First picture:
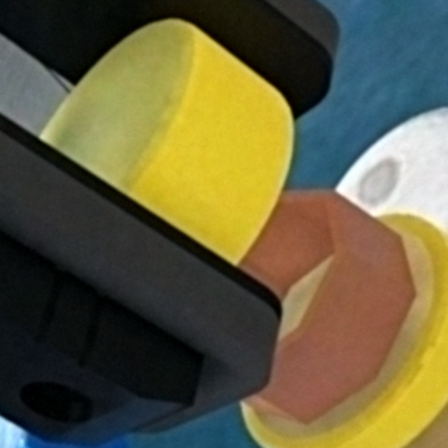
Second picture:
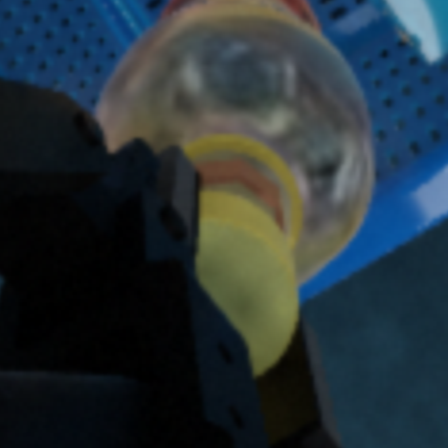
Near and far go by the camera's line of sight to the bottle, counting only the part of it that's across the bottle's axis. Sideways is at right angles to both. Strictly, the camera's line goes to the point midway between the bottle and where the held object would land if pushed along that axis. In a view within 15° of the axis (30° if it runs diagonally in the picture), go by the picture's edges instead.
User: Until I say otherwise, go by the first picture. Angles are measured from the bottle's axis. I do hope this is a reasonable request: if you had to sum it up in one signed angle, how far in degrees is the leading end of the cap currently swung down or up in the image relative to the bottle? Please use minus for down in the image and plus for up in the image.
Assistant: -2°

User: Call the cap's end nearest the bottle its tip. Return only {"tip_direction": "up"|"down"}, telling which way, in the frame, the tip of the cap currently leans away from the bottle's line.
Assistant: {"tip_direction": "down"}

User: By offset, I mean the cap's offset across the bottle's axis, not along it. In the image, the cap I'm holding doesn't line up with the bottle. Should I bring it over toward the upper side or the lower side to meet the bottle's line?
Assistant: lower

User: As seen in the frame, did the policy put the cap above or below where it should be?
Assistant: Above

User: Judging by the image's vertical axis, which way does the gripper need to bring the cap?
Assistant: Down

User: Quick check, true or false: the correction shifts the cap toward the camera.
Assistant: False

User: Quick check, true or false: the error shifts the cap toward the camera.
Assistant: True
